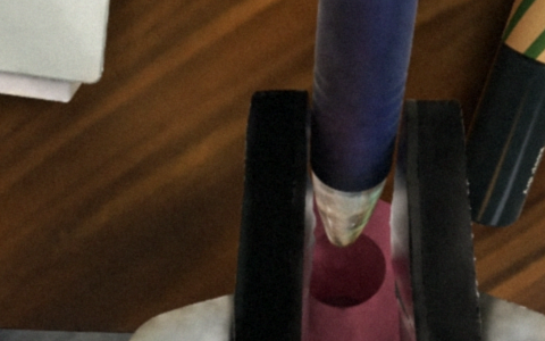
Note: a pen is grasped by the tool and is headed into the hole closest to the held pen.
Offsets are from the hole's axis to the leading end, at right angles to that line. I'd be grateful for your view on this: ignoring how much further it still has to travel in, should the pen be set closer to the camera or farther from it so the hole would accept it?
closer

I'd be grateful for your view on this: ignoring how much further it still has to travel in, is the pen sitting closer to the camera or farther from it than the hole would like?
farther

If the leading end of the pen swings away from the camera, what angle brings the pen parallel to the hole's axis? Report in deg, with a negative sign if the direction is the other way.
-4.6

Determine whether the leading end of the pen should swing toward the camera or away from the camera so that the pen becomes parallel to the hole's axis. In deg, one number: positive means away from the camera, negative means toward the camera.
-4.6
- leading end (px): (342, 236)
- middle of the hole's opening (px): (343, 267)
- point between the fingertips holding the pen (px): (352, 137)
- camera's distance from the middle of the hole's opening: 15.9 cm
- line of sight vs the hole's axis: 35.0 degrees
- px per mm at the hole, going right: 7.0
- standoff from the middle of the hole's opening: 5 mm
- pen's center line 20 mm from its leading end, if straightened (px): (347, 141)
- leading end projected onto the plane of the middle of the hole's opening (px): (341, 257)
